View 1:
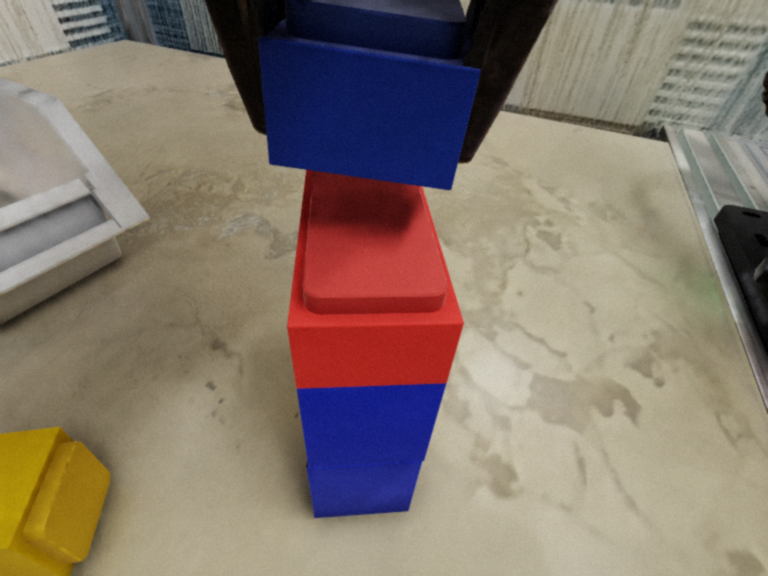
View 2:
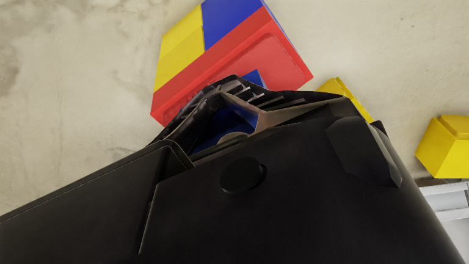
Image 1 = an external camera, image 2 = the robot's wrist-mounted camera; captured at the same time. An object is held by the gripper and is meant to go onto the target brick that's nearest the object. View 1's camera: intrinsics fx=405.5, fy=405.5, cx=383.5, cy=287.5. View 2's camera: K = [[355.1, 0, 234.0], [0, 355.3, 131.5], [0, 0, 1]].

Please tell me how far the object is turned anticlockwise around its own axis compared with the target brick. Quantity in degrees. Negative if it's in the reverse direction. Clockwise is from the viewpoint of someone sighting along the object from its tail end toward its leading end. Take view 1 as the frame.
-10

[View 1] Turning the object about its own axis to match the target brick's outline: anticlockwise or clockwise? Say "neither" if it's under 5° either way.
anticlockwise

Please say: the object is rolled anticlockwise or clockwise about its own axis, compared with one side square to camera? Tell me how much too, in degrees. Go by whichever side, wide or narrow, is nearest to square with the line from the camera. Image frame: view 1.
clockwise, 4°

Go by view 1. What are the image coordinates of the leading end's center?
[370, 140]

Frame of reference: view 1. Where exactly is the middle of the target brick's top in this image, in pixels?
[368, 206]

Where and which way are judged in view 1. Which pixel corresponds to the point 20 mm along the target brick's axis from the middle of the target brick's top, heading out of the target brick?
[372, 117]

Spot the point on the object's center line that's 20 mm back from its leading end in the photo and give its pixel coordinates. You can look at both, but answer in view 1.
[380, 25]

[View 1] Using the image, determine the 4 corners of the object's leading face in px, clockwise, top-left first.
[309, 102], [446, 122], [451, 191], [268, 164]

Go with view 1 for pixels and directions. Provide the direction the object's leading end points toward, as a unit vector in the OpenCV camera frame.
[-0.11, 0.73, 0.68]

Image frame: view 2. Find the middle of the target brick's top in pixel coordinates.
[232, 102]

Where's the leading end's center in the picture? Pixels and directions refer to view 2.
[237, 122]

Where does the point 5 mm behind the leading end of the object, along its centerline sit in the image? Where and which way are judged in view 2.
[239, 129]

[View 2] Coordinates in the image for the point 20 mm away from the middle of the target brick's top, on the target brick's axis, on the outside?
[238, 129]

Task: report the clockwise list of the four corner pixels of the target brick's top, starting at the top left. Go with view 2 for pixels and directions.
[157, 121], [272, 32], [309, 82], [199, 158]

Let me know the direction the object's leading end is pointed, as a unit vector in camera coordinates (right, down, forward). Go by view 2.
[-0.09, -0.54, 0.84]

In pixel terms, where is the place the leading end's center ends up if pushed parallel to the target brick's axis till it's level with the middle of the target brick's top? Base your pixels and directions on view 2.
[233, 101]

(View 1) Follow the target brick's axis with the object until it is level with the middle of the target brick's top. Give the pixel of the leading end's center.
[367, 207]
